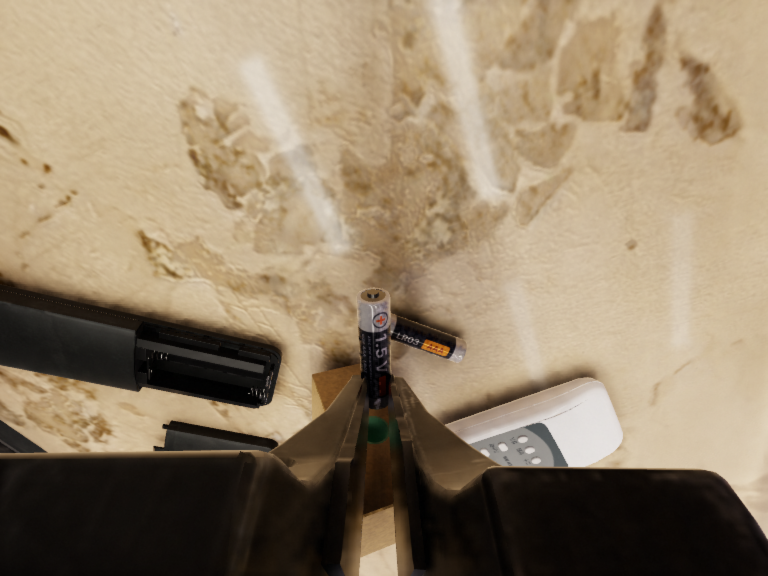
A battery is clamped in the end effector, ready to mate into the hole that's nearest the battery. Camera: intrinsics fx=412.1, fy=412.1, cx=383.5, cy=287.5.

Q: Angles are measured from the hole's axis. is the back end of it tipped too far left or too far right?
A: left
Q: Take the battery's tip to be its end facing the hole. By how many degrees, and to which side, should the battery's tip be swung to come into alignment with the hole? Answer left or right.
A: 7 degrees, left
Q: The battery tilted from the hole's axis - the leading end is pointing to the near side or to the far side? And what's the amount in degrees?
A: near side, 4 degrees
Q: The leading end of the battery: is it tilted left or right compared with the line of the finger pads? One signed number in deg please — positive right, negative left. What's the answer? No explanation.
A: +1
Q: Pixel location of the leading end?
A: (376, 399)
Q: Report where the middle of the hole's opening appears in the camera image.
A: (373, 429)
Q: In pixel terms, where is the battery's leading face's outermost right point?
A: (391, 400)
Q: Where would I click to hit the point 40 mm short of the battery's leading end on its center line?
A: (373, 303)
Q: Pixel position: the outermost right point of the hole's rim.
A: (388, 431)
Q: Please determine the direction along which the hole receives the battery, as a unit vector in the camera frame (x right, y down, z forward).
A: [-0.10, 0.82, 0.57]
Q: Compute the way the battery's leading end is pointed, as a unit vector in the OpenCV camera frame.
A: [0.02, 0.87, 0.50]
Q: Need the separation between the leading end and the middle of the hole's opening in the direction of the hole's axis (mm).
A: 16.6 mm
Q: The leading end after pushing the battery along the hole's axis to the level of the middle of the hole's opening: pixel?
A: (373, 428)
